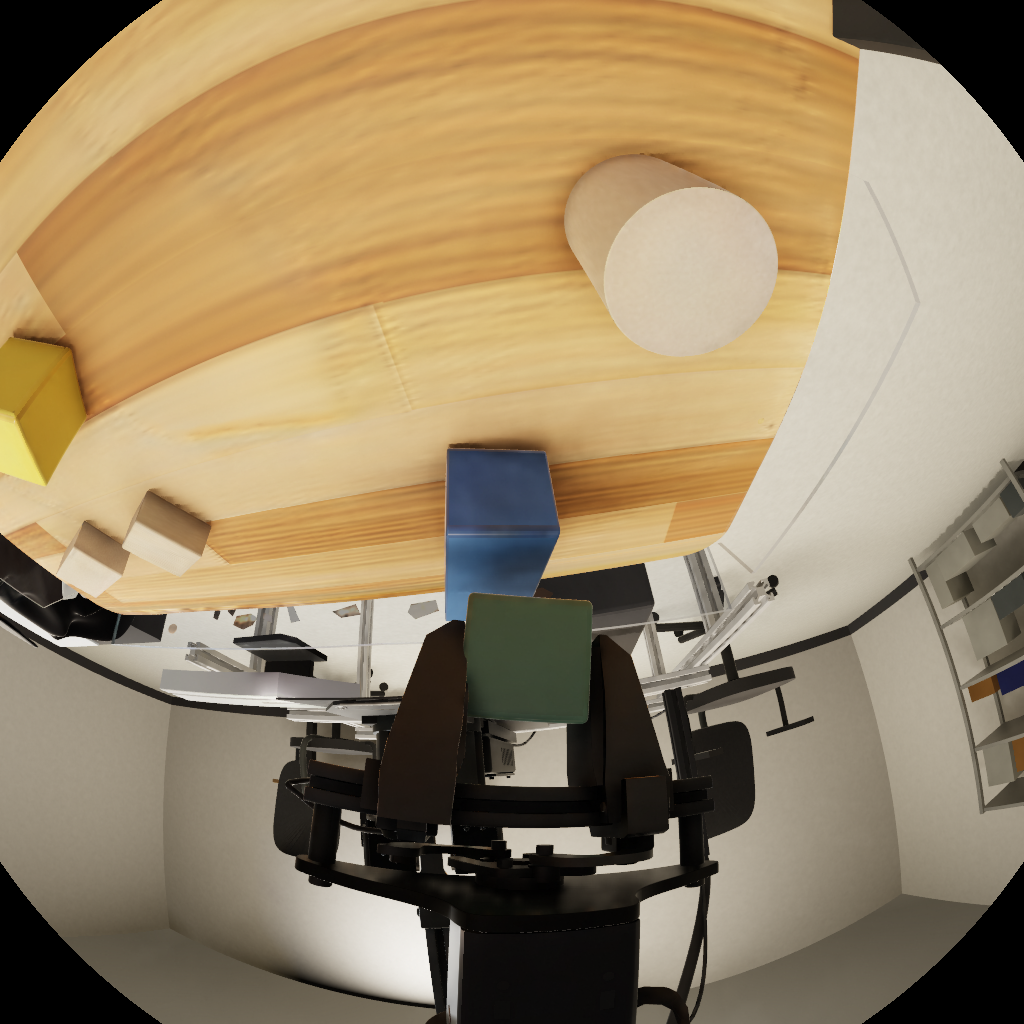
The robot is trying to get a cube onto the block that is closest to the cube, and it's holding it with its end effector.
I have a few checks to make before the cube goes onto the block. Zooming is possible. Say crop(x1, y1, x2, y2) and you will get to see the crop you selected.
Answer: crop(320, 410, 750, 840)
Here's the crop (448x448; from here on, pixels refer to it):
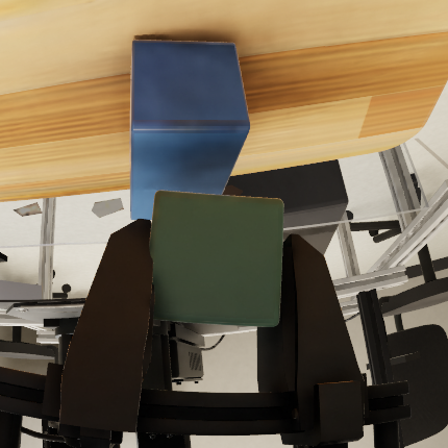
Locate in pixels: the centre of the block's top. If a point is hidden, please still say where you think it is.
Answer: (179, 184)
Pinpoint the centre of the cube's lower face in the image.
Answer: (216, 206)
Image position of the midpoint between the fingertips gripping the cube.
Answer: (211, 252)
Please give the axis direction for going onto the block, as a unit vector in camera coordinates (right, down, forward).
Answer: [-0.09, -0.81, 0.58]
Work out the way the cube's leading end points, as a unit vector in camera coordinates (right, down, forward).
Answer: [0.08, -0.90, 0.42]
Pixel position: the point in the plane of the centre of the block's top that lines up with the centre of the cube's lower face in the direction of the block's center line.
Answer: (212, 166)
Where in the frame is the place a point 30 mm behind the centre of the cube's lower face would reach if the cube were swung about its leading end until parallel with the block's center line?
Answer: (229, 319)
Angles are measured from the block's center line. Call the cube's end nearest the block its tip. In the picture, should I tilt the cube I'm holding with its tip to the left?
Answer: Yes
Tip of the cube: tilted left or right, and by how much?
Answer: Right by 10°
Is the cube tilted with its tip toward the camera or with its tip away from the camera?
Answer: It's tilted 10° with its tip toward the camera.
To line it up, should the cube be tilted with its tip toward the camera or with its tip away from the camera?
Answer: Tilt it 10° with its tip away from the camera.
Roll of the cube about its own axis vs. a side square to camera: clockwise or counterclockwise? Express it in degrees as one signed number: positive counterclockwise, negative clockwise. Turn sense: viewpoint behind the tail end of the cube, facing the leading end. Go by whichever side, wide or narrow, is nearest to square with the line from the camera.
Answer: -2
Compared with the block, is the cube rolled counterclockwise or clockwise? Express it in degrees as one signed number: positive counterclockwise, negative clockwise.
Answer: +7
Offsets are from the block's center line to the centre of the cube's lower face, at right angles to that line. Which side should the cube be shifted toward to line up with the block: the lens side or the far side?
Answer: the far side
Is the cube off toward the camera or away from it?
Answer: toward
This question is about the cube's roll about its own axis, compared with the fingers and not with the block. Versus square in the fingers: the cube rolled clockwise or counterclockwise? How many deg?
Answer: Counterclockwise, 7°
